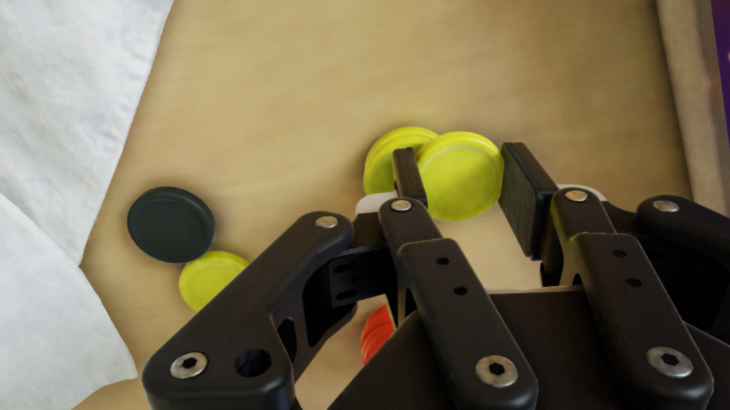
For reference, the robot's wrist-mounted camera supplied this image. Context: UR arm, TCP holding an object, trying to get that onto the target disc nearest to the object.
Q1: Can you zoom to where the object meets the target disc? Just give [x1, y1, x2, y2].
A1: [290, 0, 600, 310]
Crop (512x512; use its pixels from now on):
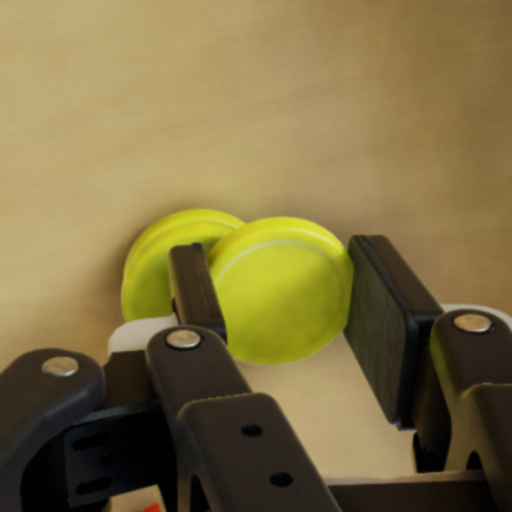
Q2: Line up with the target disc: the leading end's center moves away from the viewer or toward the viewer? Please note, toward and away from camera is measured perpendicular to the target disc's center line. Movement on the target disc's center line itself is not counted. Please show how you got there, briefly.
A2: Leading end at (272, 287), target disc at (199, 304)
Gap along the axis ≈ 1.8 mm
Pushed straight on, it lands at (271, 283)
Its miss has a component of 2.6 px toward the viewer
Scale that way ≈ 4.32 px/mm
Offset = 2.6 / 4.32 = 0.6 mm
=> away
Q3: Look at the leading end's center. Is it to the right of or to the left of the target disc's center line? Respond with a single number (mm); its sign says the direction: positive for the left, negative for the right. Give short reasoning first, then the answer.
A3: Leading end at (272, 287), target disc at (199, 304)
Gap along the axis ≈ 1.8 mm
Pushed straight on, it lands at (271, 283)
Its miss has a component of 75.3 px to the right
Scale that way ≈ 4.94 px/mm
Offset = 75.3 / 4.94 = 15.2 mm
=> -15.2
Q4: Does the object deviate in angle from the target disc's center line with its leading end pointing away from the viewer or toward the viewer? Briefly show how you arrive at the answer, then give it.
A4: Leading end at (272, 287)
10 mm back along its center line: (281, 313)
If it were straight, that would be at (280, 310)
The difference has a component of 2.7 px away from the viewer
At about 4.54 px/mm, that's 2.7 / 4.54 = 0.6 mm
Its rear end leans asin(0.6 / 10) = 3° that way, so its leading end points toward the viewer
=> toward
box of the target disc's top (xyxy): [122, 234, 276, 369]
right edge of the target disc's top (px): (275, 284)
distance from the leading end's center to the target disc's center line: 15.2 mm
